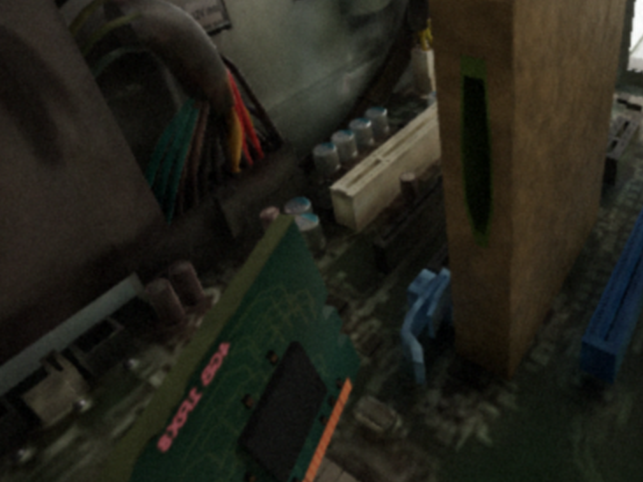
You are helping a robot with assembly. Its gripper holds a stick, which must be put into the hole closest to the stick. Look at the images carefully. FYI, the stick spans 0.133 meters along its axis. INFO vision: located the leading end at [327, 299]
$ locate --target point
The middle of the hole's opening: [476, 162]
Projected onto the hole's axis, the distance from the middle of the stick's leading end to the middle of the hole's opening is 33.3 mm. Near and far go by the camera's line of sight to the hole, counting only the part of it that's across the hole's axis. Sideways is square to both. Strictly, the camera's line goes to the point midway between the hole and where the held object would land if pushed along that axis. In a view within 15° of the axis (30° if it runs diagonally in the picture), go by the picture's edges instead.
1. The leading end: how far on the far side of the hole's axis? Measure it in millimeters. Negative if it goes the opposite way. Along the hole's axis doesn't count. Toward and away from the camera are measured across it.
-2.1

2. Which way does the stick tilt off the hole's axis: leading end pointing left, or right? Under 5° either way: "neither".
Left

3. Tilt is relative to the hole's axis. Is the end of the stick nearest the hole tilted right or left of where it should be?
left

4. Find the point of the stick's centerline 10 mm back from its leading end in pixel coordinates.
[282, 387]

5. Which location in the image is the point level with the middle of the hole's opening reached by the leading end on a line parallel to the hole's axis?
[474, 148]
